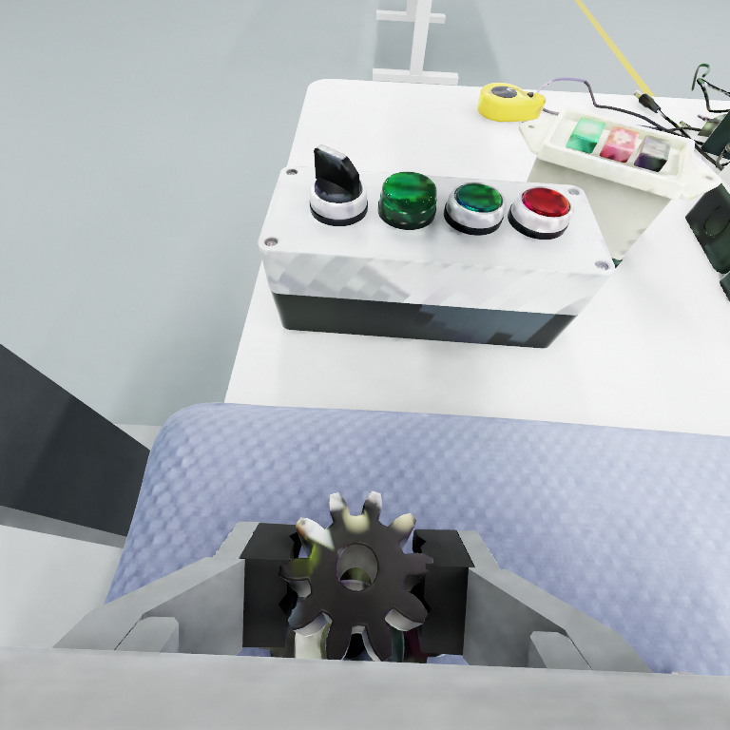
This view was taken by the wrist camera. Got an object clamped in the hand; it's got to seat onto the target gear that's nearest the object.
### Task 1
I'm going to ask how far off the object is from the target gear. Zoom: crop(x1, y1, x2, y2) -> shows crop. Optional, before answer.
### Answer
crop(190, 390, 530, 730)
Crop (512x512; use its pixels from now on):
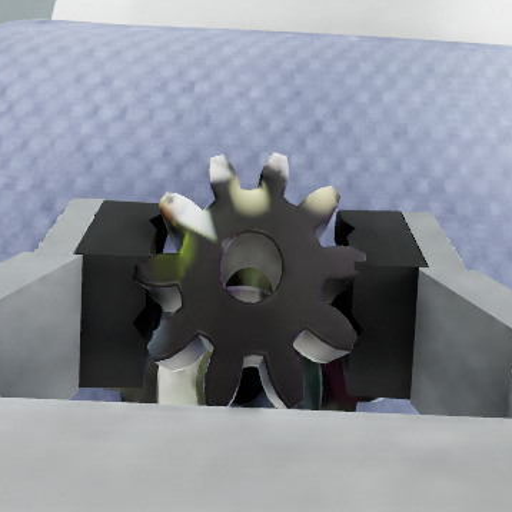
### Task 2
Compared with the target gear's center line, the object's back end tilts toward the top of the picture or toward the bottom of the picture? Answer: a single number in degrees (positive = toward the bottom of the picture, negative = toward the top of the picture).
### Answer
-7
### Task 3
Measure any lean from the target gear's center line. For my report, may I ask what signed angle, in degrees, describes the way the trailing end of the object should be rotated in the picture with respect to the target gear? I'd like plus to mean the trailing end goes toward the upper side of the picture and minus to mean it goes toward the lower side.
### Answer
-7°
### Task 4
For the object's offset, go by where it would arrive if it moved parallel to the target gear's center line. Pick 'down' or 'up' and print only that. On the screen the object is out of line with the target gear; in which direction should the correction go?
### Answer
down
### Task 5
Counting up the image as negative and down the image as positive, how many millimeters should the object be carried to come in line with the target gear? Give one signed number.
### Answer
+12.2 mm
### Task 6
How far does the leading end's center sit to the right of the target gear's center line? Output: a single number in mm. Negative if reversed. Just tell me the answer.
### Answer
1.2
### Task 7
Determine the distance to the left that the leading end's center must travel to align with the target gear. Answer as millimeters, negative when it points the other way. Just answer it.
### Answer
1.2
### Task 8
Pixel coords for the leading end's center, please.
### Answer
(248, 295)
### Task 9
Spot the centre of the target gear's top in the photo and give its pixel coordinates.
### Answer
(239, 382)
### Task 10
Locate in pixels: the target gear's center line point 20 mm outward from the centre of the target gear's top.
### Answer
(239, 400)
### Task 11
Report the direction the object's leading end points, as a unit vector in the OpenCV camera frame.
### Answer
[-0.03, 0.62, 0.78]
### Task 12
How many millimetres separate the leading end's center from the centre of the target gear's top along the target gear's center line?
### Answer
Hard to tell when looking along the axis: probably 0 to 12 mm. A look from the side would help.
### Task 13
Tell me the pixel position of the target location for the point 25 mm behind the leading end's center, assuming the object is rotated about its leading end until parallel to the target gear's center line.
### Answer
(250, 292)
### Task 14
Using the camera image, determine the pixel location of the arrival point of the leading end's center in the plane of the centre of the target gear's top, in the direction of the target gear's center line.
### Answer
(247, 296)
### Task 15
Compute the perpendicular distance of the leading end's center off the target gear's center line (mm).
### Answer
12.2 mm
